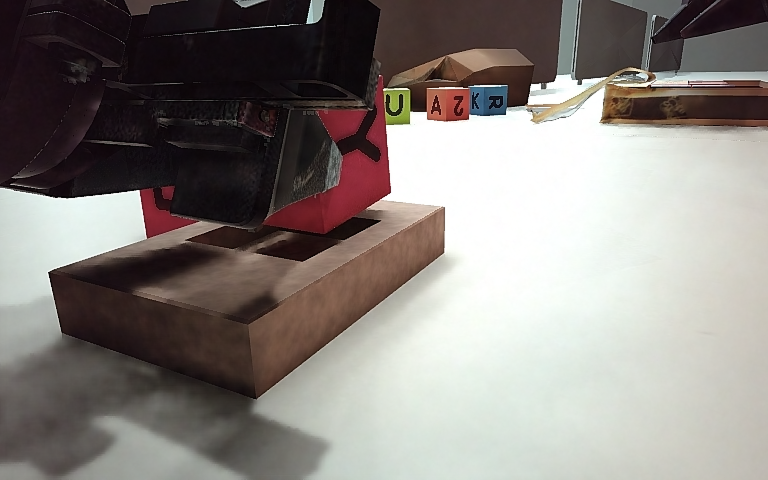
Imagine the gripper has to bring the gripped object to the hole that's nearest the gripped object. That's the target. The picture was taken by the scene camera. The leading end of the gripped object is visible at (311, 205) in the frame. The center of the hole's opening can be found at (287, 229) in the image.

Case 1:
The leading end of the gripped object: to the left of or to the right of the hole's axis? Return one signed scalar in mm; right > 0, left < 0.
10.3

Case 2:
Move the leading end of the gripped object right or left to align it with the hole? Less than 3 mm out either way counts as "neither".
Left

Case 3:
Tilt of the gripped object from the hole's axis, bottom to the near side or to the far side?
Far side

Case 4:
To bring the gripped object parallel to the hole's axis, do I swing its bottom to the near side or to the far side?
Near side

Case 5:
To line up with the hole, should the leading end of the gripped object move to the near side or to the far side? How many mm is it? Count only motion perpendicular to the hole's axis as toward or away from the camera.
15.4 mm to the near side

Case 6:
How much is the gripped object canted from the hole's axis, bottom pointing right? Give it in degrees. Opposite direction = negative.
4

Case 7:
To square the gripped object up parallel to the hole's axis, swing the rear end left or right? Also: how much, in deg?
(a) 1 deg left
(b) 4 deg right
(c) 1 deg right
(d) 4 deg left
b

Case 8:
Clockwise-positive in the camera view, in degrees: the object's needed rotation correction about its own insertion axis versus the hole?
-2°

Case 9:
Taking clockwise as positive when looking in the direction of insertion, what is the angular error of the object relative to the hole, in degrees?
2°
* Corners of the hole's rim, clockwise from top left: (183, 240), (277, 207), (382, 220), (302, 261)
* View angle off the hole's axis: 74 deg
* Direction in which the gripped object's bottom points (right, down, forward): [0.08, 0.92, 0.39]
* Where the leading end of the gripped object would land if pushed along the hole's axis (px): (312, 218)
